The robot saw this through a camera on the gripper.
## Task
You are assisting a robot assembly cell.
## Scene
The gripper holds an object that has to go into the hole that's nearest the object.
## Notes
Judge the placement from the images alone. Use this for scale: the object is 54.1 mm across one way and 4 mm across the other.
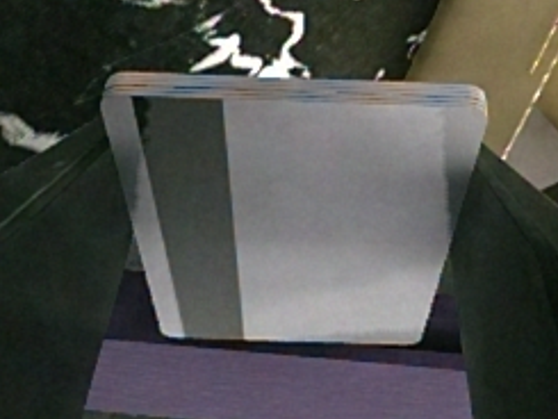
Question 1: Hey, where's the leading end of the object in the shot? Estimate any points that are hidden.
[292, 331]
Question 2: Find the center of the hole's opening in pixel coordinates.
[351, 327]
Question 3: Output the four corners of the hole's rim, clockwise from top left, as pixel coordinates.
[225, 300], [485, 321], [486, 356], [219, 333]
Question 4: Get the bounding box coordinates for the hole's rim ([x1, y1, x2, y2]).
[219, 300, 486, 356]
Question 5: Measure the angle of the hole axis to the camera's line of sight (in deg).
24
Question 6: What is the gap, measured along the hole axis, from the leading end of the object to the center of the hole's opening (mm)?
3.5
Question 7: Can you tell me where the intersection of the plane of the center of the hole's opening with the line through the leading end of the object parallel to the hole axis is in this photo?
[293, 338]
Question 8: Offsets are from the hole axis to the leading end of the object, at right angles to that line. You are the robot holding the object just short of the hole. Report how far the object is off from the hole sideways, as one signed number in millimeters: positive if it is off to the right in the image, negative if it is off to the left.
-12.8 mm
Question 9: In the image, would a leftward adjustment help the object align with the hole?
No
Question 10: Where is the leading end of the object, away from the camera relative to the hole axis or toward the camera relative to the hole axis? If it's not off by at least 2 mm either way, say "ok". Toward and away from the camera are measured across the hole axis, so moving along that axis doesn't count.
ok
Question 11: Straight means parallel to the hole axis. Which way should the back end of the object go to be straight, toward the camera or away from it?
Away from the camera, by 4°.
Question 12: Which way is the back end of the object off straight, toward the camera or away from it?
Toward the camera, by 4°.
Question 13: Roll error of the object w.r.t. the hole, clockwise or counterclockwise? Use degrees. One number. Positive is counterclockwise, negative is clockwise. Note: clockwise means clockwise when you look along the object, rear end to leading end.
5
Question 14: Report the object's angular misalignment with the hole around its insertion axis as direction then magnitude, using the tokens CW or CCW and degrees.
CCW 5
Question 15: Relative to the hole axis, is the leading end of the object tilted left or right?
left
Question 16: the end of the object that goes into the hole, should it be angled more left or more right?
right
